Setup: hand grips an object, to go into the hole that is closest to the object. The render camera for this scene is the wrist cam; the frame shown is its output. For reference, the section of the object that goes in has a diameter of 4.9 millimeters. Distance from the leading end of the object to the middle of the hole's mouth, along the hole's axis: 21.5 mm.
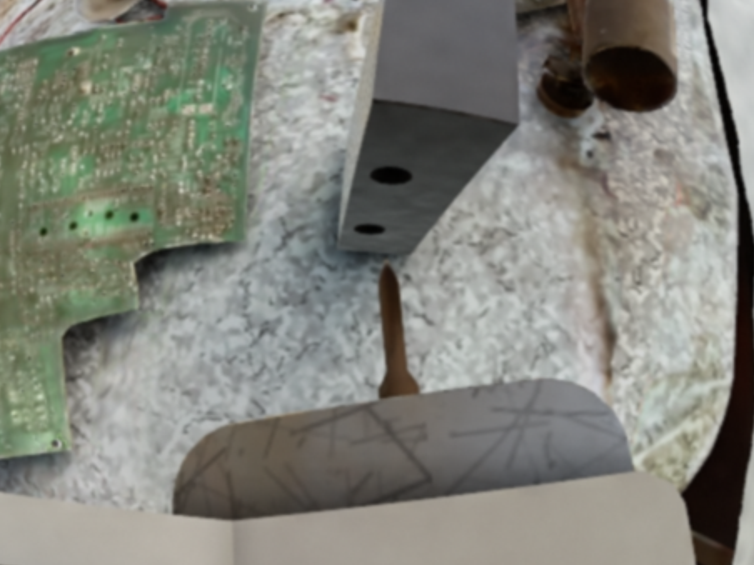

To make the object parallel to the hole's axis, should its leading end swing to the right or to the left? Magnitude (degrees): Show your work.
Leading end at (385, 255)
20 mm back along its center line: (393, 336)
If it were straight, that would be at (381, 337)
The difference has a component of 11.9 px to the right
At about 4.31 px/mm, that's 11.9 / 4.31 = 2.8 mm
Its back end leans asin(2.8 / 20) = 8° that way, so its leading end points to the left
=> right, 8 degrees
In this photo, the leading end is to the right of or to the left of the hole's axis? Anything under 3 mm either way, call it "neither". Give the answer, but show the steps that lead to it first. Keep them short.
Leading end at (385, 255), hole at (391, 175)
Gap along the axis ≈ 21.5 mm
Pushed straight in, it lands at (391, 175)
Its miss has a component of 0.0 px to the right
Scale that way ≈ 4.08 px/mm
Offset = 0.0 / 4.08 = 0.0 mm
=> neither
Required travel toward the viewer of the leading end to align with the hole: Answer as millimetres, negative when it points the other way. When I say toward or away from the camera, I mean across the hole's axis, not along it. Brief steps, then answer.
Leading end at (385, 255), hole at (391, 175)
Gap along the axis ≈ 21.5 mm
Pushed straight in, it lands at (391, 175)
Its miss has a component of 0.4 px toward the viewer
Scale that way ≈ 1.69 px/mm
Offset = 0.4 / 1.69 = 0.2 mm
=> -0.2
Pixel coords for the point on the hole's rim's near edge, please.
(391, 166)
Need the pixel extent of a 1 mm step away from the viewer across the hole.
1.7
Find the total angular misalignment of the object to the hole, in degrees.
8 degrees
